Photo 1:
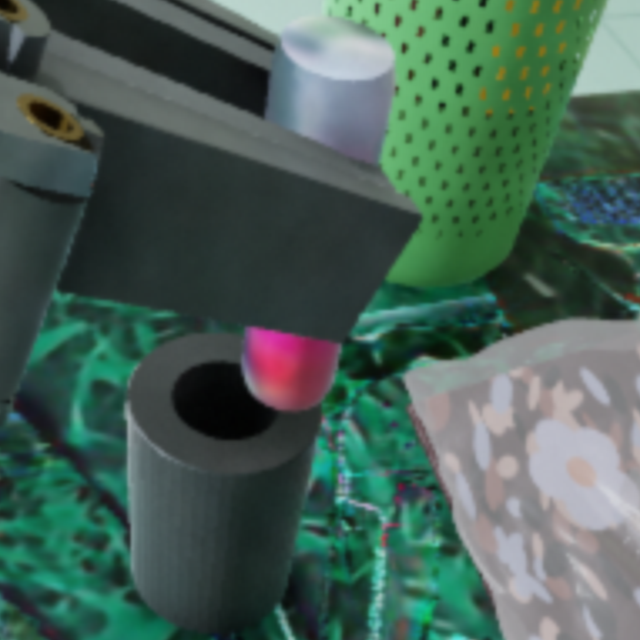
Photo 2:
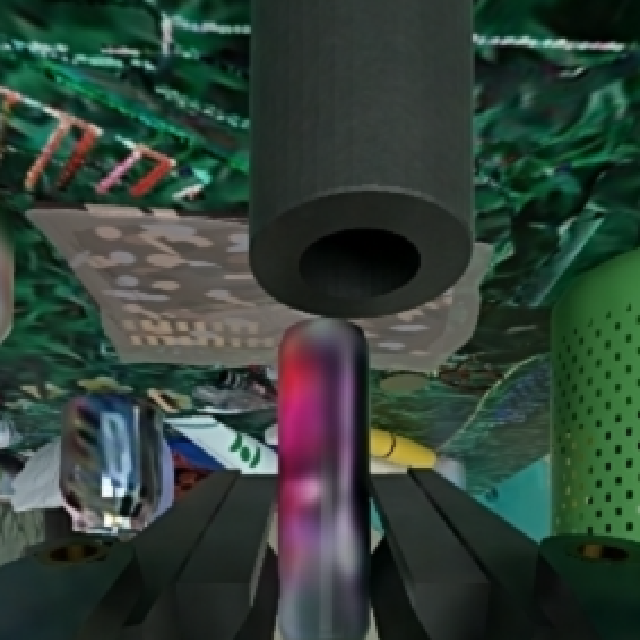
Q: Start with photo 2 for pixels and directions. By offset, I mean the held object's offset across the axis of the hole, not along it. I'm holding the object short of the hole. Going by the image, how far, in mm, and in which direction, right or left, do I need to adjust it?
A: 6.6 mm, right

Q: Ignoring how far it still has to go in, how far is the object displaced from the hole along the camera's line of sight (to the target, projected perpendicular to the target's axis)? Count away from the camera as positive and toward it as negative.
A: +9.5 mm

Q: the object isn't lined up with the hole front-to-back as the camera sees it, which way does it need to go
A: forward, toward the camera

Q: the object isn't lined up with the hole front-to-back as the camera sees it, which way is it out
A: back, away from the camera
